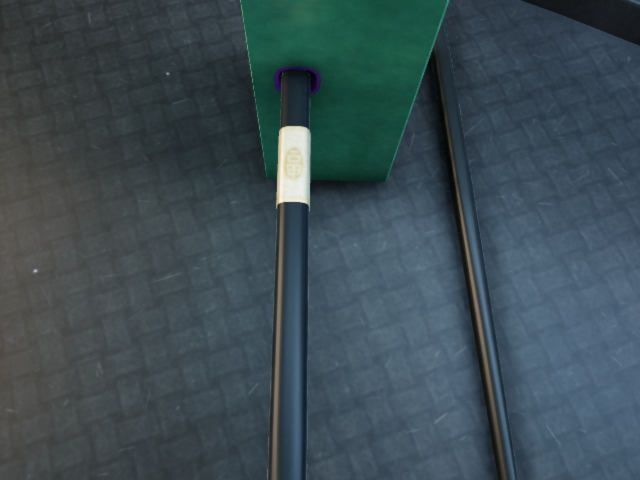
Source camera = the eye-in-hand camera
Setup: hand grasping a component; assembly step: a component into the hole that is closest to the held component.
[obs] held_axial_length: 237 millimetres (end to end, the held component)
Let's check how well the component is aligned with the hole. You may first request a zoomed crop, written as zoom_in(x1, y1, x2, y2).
zoom_in(210, 50, 370, 210)
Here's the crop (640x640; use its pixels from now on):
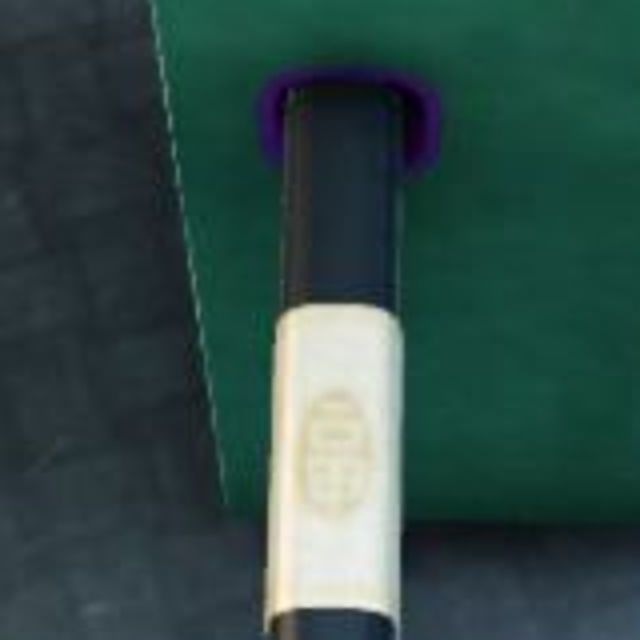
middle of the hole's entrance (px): [350, 126]
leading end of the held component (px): [344, 106]
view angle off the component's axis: 51 degrees
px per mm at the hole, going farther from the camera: 9.3
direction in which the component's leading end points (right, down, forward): [0.00, -0.93, 0.37]
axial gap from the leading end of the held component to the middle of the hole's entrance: 1 mm
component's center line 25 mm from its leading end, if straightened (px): [332, 462]
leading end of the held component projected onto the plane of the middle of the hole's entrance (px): [344, 95]
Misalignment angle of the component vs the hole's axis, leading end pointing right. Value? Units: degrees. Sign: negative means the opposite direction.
-1
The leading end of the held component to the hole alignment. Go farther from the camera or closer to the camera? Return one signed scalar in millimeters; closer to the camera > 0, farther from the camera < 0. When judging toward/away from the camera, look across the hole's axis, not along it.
-3
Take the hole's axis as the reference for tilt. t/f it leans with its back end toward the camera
true
